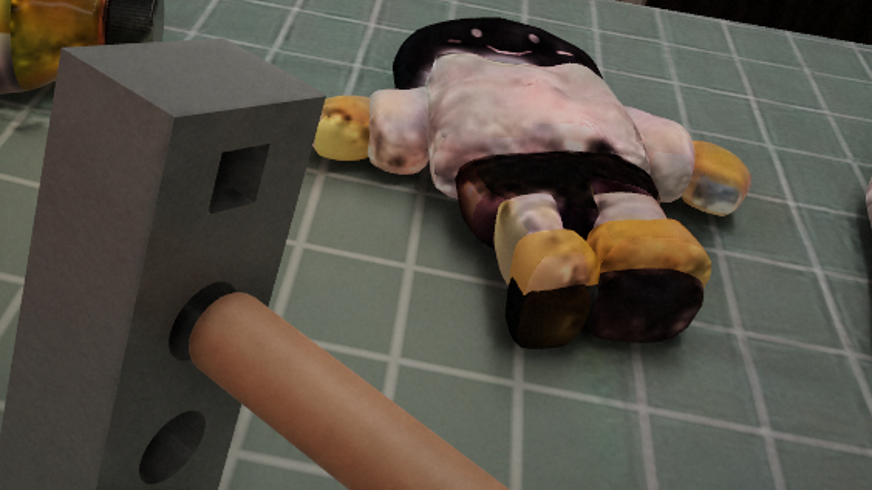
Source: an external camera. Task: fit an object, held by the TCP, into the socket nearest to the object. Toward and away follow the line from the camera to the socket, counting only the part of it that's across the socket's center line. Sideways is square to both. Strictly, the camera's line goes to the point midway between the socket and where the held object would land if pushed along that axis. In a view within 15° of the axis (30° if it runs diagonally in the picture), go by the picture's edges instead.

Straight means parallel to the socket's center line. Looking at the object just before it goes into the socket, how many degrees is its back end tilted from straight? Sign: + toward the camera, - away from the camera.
-5.0°

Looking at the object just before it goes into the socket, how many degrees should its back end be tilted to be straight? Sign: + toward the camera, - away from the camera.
+5.0°

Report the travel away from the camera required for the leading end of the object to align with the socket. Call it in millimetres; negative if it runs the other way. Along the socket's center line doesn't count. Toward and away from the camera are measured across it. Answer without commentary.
1.4

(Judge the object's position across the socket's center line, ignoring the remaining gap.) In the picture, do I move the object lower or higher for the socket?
Move it lower in the picture.

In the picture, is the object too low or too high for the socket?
It's too high in the picture.

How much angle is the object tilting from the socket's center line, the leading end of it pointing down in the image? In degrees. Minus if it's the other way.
-1.8

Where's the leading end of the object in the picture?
(212, 321)

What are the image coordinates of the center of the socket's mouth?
(204, 321)

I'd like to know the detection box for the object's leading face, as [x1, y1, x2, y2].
[182, 287, 240, 354]

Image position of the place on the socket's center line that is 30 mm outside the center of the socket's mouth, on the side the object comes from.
(327, 411)

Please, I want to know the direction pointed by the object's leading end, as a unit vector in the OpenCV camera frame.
[-0.78, -0.51, 0.37]

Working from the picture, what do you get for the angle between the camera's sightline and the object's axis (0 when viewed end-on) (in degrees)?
63.1°

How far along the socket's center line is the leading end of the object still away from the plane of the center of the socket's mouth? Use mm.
2.3 mm
